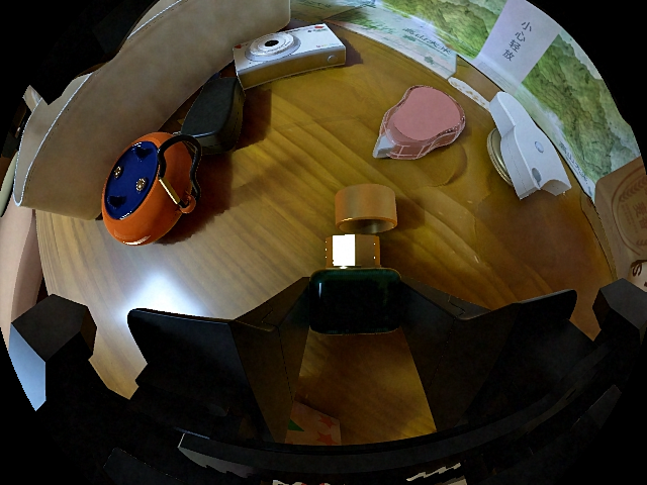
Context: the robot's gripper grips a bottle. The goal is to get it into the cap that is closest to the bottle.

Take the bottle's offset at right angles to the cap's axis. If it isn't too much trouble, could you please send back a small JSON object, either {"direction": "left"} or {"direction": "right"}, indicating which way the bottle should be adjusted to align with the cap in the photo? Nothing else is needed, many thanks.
{"direction": "right"}
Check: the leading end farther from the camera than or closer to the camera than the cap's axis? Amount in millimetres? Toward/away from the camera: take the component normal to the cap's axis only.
2.4 mm closer
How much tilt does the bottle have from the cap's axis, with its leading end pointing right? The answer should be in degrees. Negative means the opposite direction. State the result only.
0
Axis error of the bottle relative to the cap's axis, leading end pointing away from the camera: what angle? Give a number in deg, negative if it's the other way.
-5
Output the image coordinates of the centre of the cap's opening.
[366, 227]
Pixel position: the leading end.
[352, 236]
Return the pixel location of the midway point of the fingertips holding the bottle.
[348, 286]
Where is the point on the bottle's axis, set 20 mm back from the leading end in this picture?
[353, 279]
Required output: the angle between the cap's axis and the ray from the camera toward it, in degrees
75
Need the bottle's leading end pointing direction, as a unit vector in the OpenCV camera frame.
[0.00, -0.99, 0.10]
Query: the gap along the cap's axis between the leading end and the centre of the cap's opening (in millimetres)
5.2
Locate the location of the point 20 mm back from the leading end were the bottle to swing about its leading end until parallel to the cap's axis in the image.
[353, 279]
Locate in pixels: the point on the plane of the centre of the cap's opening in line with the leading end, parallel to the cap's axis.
[352, 226]
